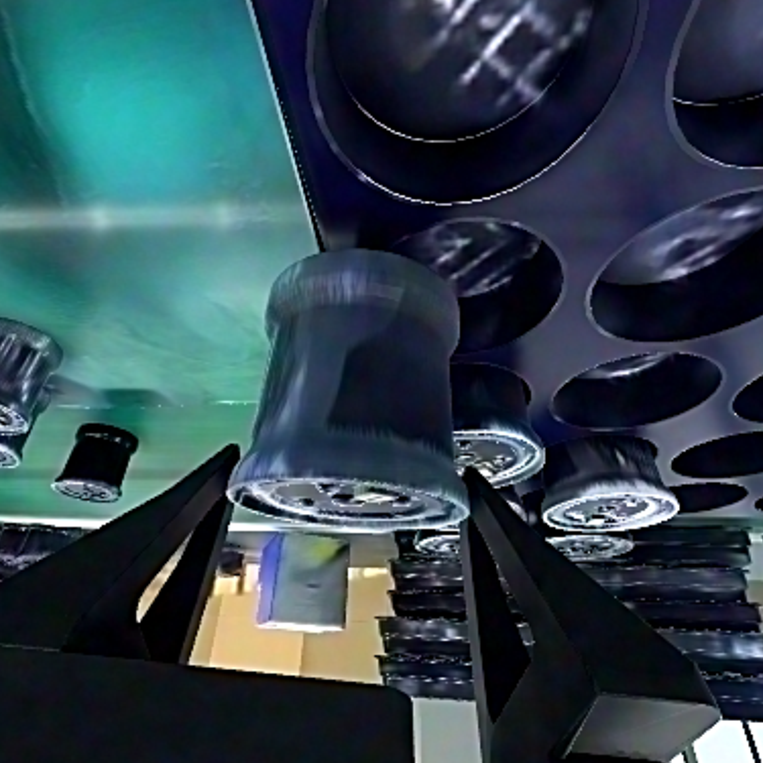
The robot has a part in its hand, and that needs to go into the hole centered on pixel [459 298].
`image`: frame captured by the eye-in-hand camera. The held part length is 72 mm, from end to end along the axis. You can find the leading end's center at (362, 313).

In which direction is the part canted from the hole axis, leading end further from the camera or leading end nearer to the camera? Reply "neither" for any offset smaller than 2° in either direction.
Nearer
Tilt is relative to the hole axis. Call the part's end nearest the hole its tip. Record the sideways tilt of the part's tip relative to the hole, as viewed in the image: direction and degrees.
Right, 1.7°
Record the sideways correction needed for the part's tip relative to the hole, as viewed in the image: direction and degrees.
Left, 1.7°
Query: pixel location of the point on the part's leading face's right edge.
(458, 312)
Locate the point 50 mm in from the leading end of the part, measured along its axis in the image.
(352, 439)
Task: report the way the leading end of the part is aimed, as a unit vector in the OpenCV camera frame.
[0.07, -0.88, 0.47]
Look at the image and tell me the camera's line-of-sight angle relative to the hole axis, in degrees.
47.1°
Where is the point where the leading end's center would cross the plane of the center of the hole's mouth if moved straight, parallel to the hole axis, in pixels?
(363, 296)
